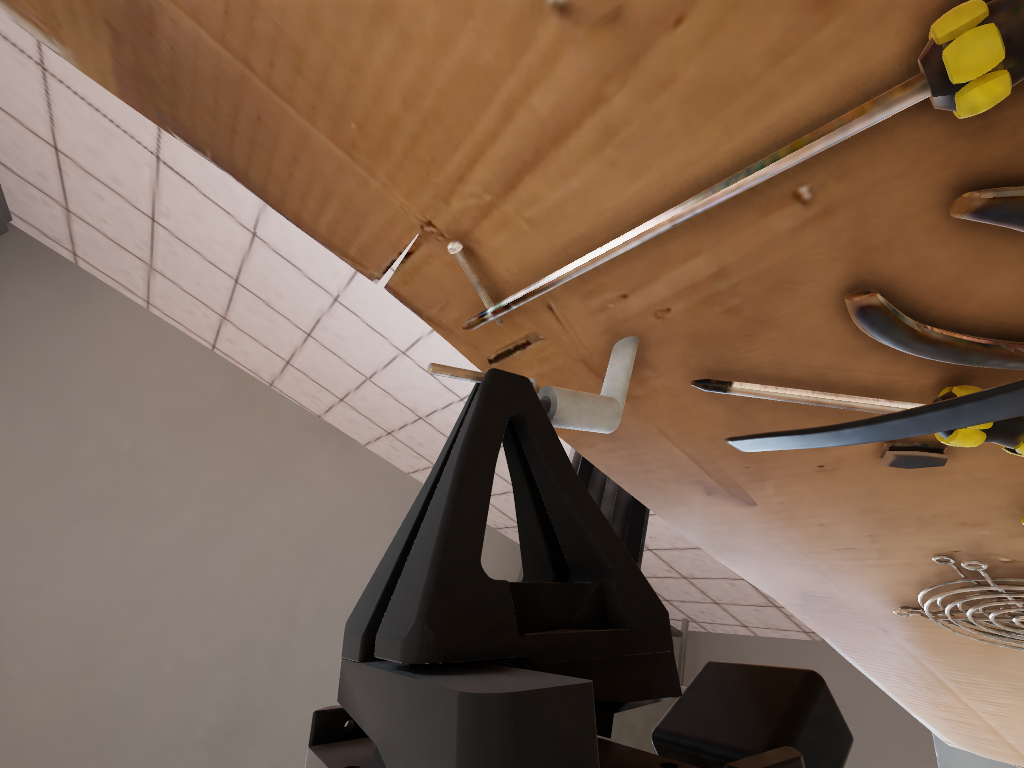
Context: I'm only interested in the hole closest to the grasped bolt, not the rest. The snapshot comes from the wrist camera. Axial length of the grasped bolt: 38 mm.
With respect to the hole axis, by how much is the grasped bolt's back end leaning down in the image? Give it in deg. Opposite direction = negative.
0
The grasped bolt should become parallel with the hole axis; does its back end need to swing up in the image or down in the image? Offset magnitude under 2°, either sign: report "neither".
neither
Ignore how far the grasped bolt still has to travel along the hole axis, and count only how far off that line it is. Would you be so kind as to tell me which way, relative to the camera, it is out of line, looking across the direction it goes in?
Away from the camera
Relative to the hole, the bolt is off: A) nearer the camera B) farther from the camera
B
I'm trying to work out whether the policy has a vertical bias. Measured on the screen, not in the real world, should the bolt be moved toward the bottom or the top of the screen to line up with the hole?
Bottom
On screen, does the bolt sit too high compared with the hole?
Yes
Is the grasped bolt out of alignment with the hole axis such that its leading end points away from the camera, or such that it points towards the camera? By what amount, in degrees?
0°
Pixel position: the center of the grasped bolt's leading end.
[537, 388]
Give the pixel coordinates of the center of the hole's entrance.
[544, 405]
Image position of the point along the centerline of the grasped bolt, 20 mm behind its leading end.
[483, 378]
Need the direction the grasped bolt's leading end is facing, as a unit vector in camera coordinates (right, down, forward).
[0.84, 0.15, 0.52]
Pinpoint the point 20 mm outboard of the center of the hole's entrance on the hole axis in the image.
[490, 397]
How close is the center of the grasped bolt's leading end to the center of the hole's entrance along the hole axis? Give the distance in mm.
1.9 mm
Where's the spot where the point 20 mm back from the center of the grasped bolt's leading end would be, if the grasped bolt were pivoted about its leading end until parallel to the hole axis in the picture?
[483, 378]
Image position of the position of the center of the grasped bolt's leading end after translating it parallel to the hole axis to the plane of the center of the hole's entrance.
[542, 389]
